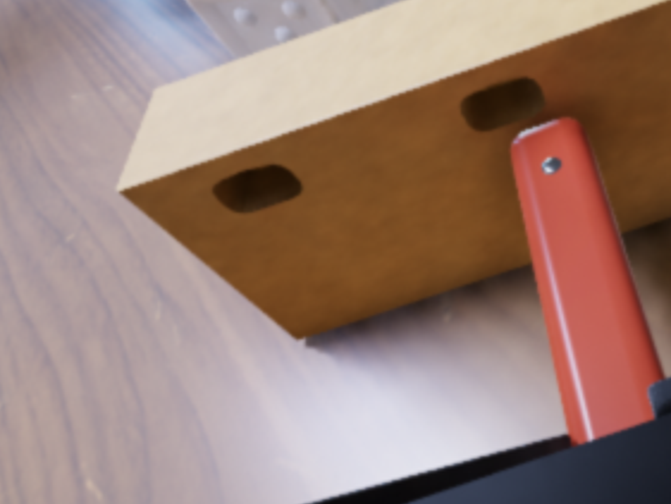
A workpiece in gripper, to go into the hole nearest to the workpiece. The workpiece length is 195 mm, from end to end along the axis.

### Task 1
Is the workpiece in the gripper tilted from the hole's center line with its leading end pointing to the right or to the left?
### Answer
Left
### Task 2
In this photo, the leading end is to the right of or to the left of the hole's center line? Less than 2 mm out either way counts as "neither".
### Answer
Right
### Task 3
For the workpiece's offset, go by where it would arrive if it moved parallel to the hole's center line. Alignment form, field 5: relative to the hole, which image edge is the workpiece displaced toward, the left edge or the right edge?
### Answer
Right edge
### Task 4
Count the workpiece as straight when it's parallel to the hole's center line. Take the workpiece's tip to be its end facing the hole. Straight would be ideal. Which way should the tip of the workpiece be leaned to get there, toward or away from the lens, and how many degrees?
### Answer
Away from the lens, 2°
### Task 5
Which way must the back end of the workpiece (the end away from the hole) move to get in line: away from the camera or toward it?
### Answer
Toward it
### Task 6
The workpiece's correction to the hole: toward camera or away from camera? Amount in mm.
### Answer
Toward camera, 8.4 mm.
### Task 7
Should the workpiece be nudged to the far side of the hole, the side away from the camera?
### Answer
No
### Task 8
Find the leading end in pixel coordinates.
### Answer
(546, 133)
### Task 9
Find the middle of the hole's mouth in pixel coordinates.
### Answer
(502, 104)
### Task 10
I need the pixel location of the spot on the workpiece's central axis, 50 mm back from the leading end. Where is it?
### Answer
(601, 341)
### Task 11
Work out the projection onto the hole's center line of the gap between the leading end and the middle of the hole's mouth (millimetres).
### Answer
2.6 mm
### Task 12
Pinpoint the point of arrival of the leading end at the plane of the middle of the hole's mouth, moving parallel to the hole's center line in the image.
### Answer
(545, 125)
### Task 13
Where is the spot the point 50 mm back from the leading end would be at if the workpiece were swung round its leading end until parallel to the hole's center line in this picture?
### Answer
(591, 338)
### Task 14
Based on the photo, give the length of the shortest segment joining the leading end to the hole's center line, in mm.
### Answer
11.7 mm
